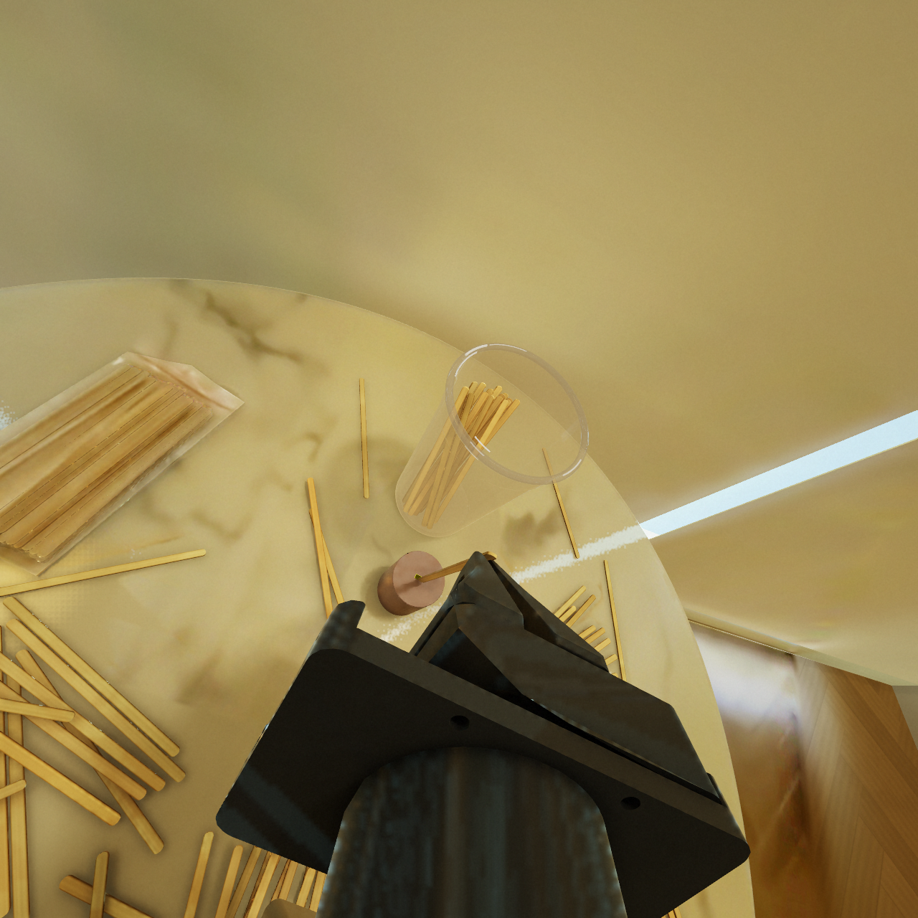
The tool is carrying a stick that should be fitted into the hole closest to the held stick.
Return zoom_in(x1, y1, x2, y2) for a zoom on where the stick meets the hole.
zoom_in(370, 520, 470, 620)
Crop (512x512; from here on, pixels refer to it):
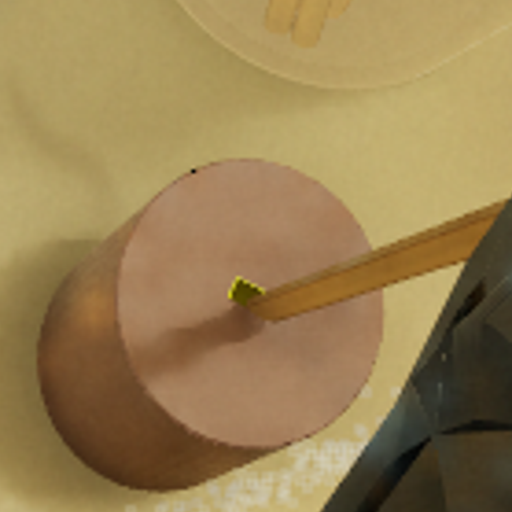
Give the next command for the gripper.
Swing the stick's rear end 5° to the right and 7° toward the top of the picture, pivoting on its leading end. Shift the stick 0.7 mm to the left and 1.8 mm toward the top of the picture. Then slide it straight in.
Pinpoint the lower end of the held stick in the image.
[259, 311]
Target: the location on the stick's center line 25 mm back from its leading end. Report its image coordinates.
[304, 295]
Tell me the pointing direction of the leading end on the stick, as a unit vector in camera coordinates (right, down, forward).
[-0.32, 0.36, 0.87]
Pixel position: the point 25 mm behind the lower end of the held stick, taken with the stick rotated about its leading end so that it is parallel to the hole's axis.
[321, 273]
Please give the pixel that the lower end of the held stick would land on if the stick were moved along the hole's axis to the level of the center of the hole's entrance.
[258, 311]
